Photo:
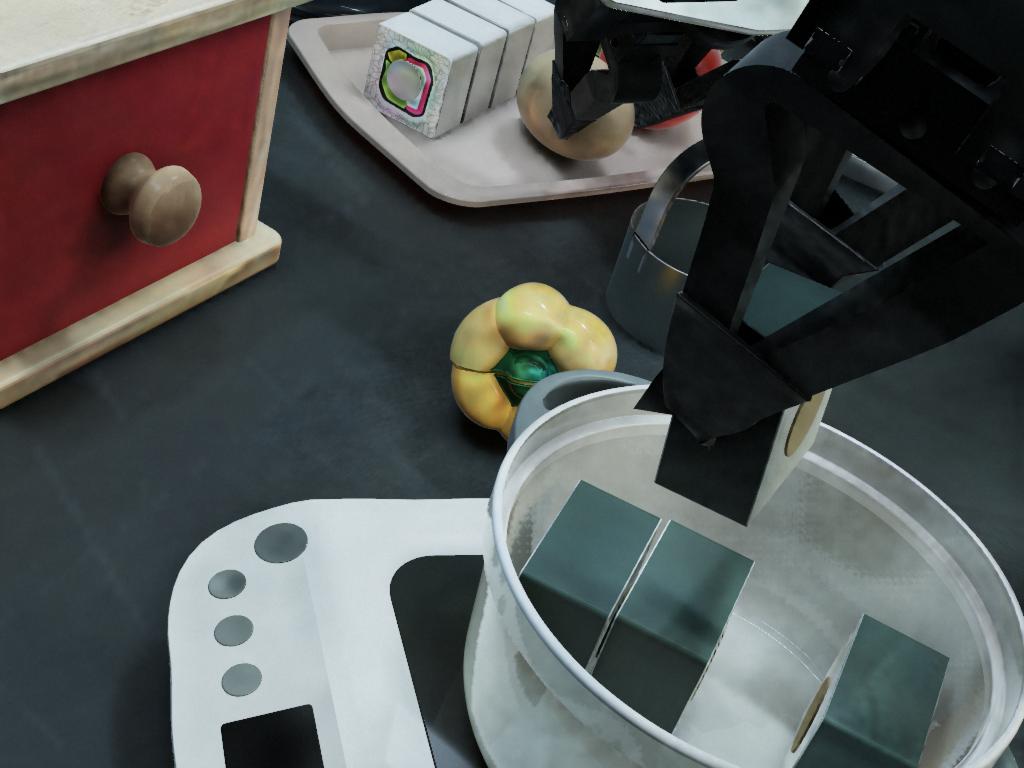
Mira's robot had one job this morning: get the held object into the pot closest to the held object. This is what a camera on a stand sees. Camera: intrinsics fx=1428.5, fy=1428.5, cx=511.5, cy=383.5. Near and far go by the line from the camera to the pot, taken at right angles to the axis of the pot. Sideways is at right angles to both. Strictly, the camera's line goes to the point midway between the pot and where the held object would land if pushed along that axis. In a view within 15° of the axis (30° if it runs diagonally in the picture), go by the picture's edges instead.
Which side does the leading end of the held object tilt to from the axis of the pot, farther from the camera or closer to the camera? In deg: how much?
Closer, 1°

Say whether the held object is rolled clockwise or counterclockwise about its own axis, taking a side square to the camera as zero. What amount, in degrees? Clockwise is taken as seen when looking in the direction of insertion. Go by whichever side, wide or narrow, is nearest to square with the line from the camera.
Clockwise, 14°

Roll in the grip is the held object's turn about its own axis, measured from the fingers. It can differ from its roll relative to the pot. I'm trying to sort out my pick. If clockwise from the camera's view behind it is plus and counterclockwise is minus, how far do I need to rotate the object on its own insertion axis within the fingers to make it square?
-4°

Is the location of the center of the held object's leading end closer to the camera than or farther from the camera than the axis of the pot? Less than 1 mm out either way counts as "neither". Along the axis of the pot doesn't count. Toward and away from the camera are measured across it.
Farther

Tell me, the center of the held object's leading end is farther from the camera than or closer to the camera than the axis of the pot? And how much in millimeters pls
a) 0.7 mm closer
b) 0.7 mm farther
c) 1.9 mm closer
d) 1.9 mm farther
d

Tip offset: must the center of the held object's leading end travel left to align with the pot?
No

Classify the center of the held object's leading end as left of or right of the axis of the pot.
Left

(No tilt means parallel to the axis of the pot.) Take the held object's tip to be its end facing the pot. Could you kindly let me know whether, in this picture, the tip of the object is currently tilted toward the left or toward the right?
The tip is tilted toward the right.

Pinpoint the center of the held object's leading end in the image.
[736, 463]

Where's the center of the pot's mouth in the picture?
[763, 563]

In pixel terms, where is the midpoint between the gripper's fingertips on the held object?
[720, 377]

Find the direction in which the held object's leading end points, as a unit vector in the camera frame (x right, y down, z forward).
[-0.16, 0.82, 0.55]

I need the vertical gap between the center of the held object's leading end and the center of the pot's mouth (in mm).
18.8 mm

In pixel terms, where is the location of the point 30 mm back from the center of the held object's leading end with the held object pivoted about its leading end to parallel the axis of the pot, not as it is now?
[788, 347]

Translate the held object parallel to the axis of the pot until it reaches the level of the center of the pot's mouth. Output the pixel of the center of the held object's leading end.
[706, 529]

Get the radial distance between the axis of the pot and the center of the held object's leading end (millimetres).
13.8 mm
